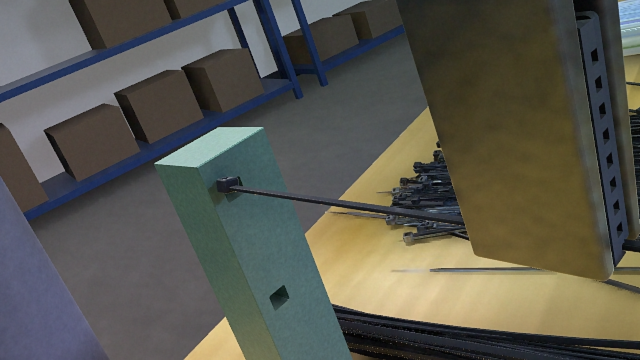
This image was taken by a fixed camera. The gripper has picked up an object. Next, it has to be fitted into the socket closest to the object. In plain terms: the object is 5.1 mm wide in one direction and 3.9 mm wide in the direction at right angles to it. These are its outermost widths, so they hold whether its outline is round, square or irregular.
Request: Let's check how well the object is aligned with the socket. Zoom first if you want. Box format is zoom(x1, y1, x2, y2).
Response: zoom(170, 100, 270, 200)
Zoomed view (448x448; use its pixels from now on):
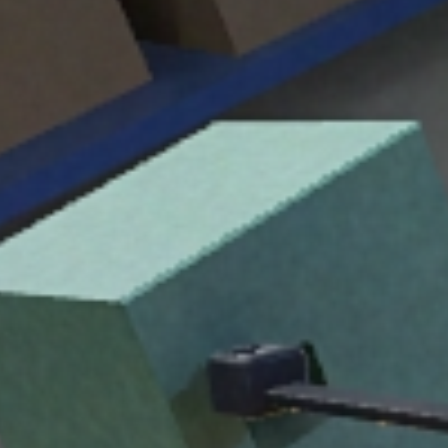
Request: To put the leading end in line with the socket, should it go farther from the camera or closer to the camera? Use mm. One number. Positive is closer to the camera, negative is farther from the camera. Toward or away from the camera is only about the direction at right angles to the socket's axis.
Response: -4.5
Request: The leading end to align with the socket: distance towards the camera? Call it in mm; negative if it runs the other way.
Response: -4.5
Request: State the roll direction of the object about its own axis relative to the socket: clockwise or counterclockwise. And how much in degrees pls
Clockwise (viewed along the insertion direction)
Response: Clockwise, 17°
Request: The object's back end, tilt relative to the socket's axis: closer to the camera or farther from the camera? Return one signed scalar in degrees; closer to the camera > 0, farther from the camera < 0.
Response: 1
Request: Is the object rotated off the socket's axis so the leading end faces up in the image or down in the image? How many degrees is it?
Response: Up, 1°
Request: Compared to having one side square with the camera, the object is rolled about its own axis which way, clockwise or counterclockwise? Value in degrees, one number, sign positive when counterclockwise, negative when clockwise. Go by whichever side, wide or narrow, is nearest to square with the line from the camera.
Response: 19
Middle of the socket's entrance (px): [286, 400]
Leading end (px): [236, 377]
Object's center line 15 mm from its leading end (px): [368, 395]
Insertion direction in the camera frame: [-0.68, -0.06, 0.73]
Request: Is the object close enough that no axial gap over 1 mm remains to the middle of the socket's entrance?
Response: Yes
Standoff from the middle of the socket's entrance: 0.5 mm
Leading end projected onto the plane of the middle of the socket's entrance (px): [232, 376]
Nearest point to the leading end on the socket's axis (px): [289, 400]
